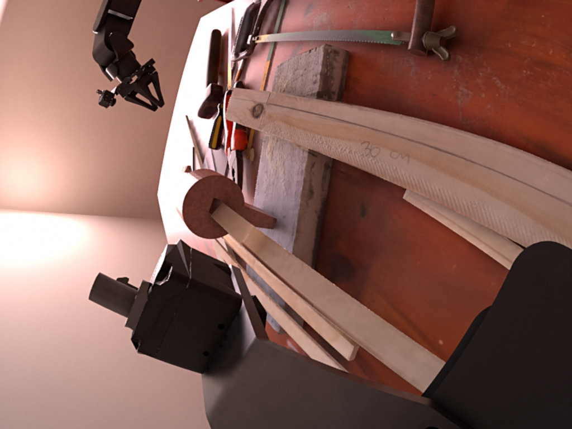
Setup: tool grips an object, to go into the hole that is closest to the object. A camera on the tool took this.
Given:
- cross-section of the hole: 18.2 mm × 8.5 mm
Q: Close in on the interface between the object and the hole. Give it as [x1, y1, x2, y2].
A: [170, 140, 270, 240]
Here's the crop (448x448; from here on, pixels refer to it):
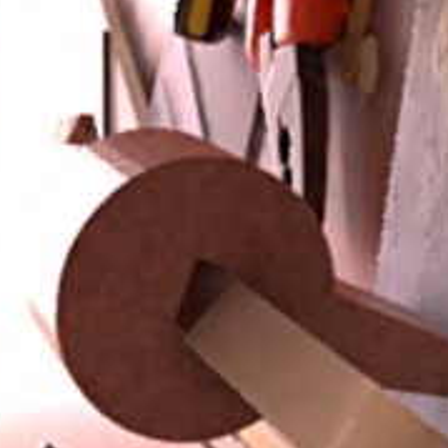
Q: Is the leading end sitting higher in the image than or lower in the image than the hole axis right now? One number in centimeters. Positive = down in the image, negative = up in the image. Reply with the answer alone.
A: +0.29
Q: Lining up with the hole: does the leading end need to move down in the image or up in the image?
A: Up
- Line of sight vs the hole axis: 23 degrees
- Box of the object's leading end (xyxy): [180, 277, 253, 353]
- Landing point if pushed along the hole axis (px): x=216, y=315
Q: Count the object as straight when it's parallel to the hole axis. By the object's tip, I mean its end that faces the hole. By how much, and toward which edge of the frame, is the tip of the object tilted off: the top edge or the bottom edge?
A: 6° toward the top edge
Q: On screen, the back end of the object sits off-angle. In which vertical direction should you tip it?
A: Up
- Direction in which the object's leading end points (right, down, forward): [-0.60, -0.36, 0.72]
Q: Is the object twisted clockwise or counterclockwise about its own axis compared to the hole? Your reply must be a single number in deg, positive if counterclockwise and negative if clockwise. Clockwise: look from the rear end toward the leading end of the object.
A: -28
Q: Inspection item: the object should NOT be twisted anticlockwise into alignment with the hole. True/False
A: False
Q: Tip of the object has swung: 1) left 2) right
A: 1
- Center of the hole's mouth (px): x=200, y=304
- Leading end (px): x=217, y=315
